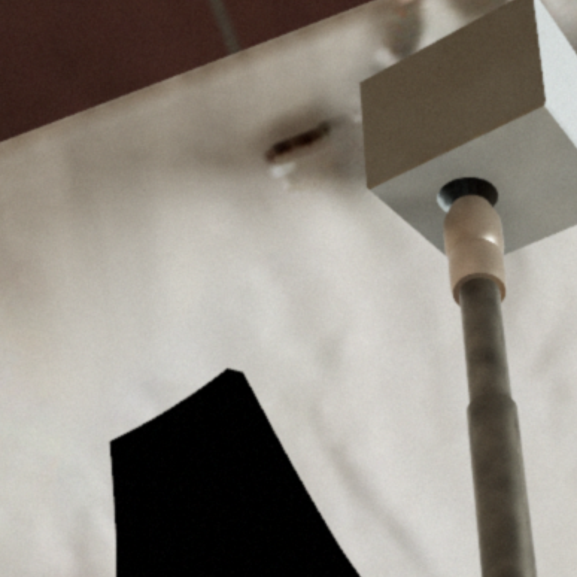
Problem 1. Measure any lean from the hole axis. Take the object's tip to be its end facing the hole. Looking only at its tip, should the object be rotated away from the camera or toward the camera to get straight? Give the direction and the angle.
Toward the camera, 13.1°

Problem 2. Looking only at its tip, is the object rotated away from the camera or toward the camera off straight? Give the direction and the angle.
Away from the camera, 13.1°
